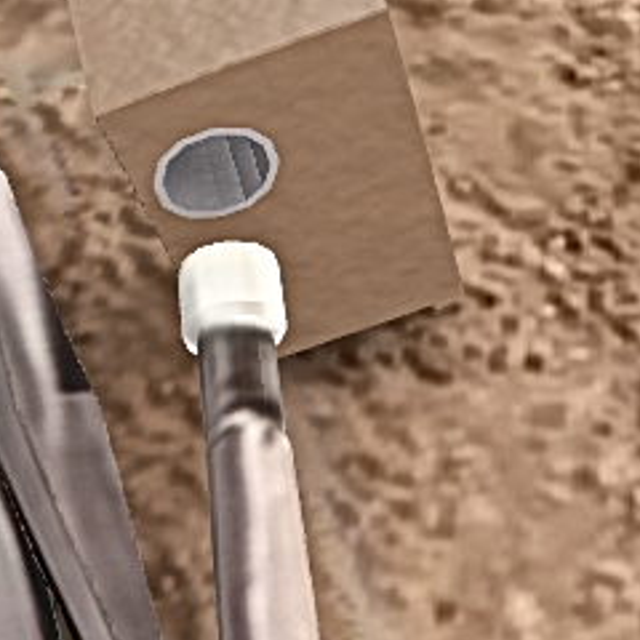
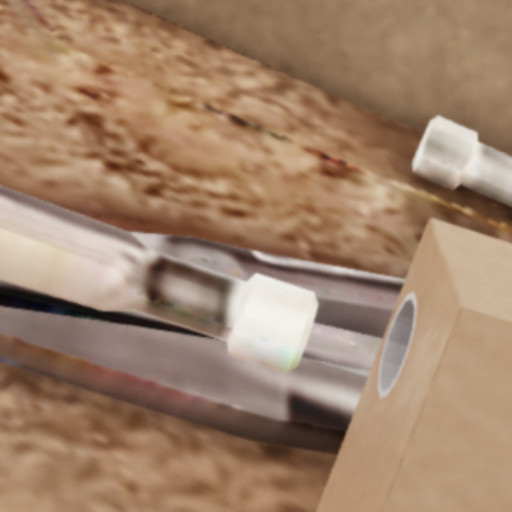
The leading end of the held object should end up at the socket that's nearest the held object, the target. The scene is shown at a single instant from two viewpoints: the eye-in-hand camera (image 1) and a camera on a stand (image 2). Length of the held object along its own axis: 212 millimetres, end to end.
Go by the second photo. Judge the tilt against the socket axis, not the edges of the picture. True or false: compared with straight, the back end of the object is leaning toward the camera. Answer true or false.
false

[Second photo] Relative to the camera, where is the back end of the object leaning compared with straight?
Away from the camera

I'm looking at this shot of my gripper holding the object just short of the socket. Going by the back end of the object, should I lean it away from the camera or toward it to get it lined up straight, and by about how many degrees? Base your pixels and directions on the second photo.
Toward the camera, 7.6°

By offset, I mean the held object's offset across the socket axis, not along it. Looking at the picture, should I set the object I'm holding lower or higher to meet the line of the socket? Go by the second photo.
higher

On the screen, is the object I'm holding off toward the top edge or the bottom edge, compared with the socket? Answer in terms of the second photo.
bottom

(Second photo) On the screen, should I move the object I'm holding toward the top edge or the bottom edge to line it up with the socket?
top

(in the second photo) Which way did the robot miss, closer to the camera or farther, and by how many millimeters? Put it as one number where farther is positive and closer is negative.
+5 mm

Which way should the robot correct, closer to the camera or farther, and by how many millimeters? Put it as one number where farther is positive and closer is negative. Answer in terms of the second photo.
-5 mm

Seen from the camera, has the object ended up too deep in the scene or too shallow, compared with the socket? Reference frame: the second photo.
Too deep
